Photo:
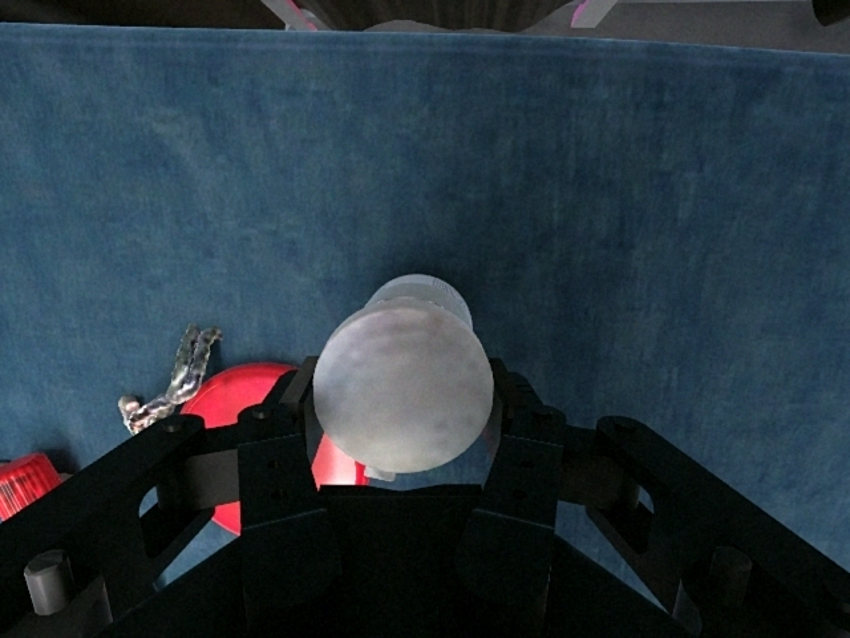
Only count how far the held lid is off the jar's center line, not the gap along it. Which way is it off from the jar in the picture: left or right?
Right
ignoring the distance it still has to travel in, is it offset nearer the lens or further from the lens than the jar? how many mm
nearer the lens, 4 mm
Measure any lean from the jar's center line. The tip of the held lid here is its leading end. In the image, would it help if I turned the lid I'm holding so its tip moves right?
Yes
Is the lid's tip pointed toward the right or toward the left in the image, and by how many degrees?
Toward the left, 6°
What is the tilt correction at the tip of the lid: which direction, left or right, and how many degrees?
Right, 6°
